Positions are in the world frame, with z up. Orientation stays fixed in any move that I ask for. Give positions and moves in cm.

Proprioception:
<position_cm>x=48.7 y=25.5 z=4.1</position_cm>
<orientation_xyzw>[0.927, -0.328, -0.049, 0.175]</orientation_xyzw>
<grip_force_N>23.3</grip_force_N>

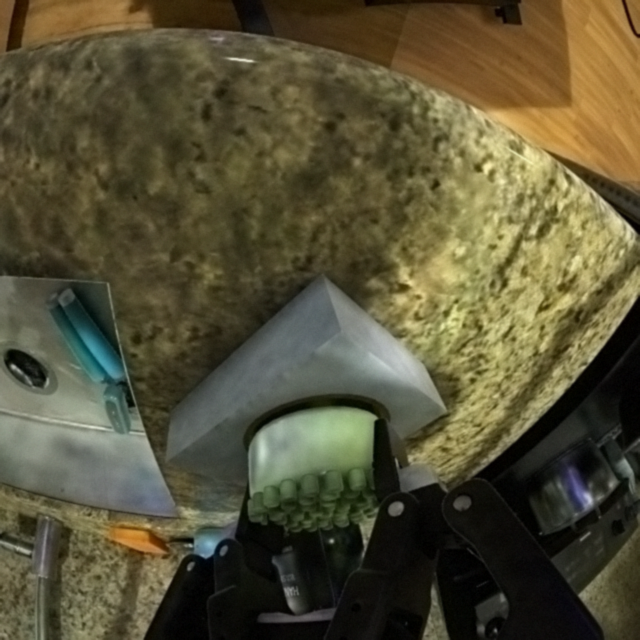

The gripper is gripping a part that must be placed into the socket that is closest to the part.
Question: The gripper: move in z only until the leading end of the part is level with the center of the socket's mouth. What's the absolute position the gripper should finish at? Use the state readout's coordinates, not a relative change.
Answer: x=48.7 y=25.5 z=3.9
